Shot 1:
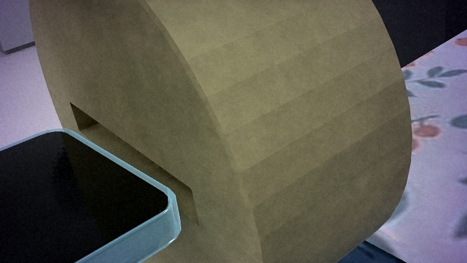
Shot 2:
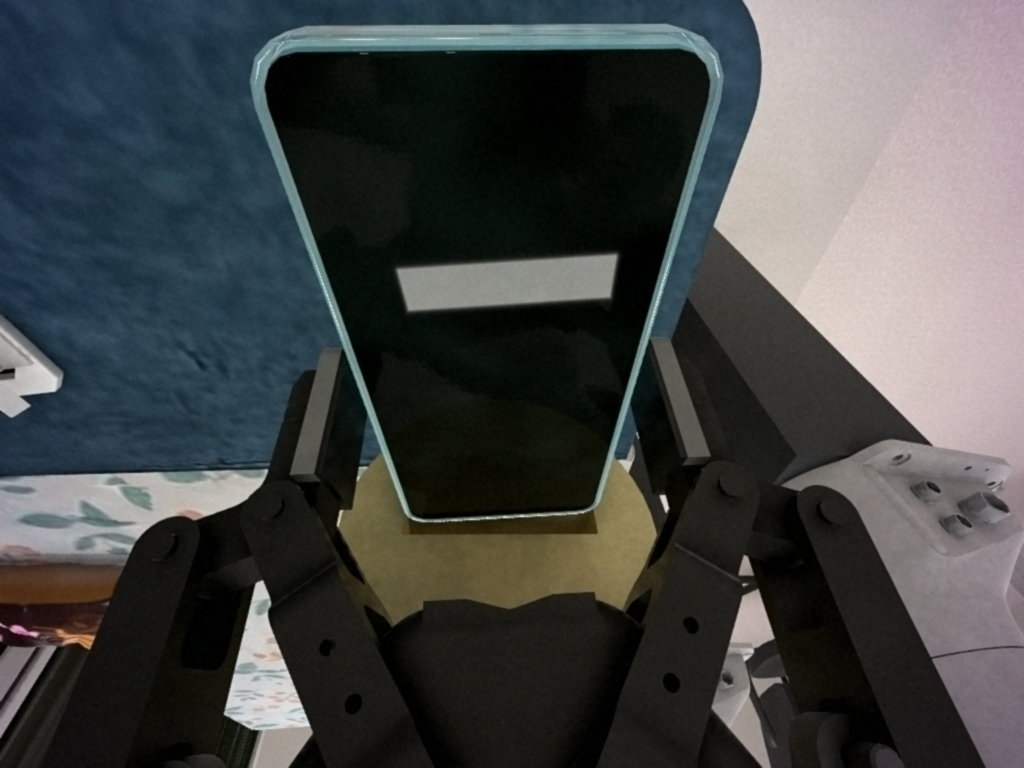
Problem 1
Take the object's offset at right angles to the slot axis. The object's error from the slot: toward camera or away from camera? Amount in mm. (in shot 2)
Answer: Away from camera, 4 mm.
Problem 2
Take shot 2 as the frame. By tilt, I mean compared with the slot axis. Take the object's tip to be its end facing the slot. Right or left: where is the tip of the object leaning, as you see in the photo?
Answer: right
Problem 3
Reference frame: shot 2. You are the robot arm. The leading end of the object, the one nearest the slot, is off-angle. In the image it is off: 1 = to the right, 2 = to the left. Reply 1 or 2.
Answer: 1
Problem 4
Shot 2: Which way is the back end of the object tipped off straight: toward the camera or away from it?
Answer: The back end is tipped toward the camera.
